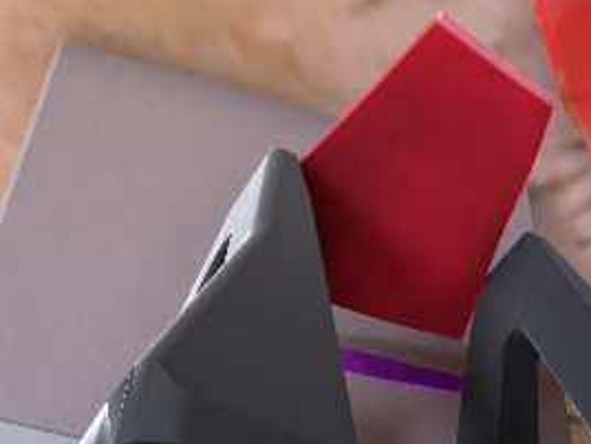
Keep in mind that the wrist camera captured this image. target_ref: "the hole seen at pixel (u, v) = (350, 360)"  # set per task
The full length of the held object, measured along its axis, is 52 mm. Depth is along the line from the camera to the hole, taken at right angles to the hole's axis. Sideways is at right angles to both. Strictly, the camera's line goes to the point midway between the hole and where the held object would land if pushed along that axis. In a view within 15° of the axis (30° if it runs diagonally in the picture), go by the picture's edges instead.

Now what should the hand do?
Swing the held object's tail end 4.8° left and 3.5° closer to the camera, pivoting on its leading end. Shift the held object 6 mm right and 5 mm farther from the camera. Then guide it straight in.
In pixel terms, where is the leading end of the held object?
(335, 303)
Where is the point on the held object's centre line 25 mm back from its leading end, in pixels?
(408, 186)
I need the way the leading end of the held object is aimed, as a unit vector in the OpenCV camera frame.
[-0.39, 0.75, 0.53]
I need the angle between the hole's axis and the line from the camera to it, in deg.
44.7
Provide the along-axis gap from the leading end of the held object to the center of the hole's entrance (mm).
15
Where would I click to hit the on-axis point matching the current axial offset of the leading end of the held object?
(381, 300)
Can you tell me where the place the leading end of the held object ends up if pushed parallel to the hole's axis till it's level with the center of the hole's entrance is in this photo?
(306, 364)
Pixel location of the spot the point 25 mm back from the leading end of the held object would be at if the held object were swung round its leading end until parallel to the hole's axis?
(392, 185)
